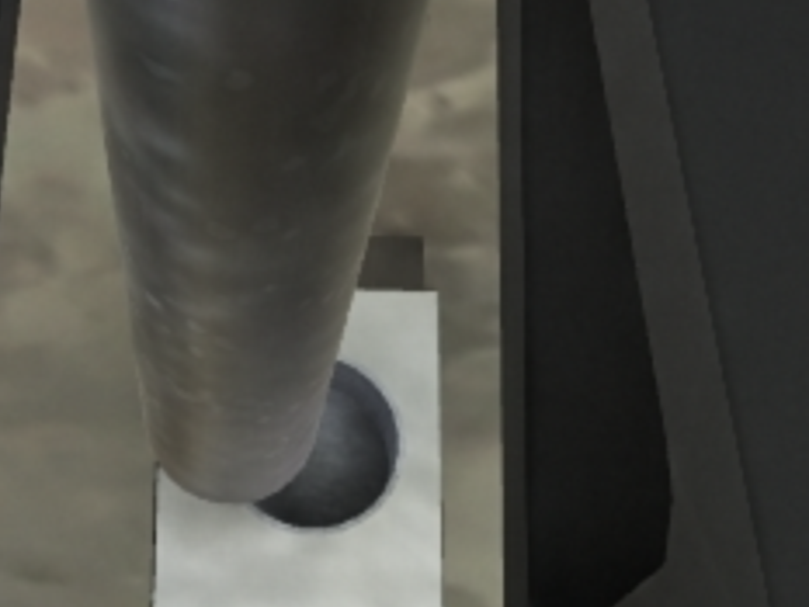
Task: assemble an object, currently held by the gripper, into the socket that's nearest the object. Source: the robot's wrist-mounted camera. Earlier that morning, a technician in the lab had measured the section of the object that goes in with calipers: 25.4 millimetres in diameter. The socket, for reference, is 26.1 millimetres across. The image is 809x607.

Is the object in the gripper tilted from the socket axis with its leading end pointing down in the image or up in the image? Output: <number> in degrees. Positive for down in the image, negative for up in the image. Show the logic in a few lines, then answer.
Leading end at (230, 417)
50 mm back along its center line: (237, 346)
If it were straight, that would be at (234, 339)
The difference has a component of 7.1 px down in the image
At about 7.83 px/mm, that's 7.1 / 7.83 = 0.9 mm
Its back end leans asin(0.9 / 50) = 1° that way, so its leading end points up in the image
Answer: -1
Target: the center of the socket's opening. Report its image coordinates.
(311, 441)
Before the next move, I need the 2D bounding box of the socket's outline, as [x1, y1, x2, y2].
[225, 356, 398, 527]
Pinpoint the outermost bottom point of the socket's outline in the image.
(314, 529)
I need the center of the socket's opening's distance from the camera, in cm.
35.5 cm
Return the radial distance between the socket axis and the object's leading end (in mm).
12.4 mm
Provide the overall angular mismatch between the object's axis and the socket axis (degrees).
1°
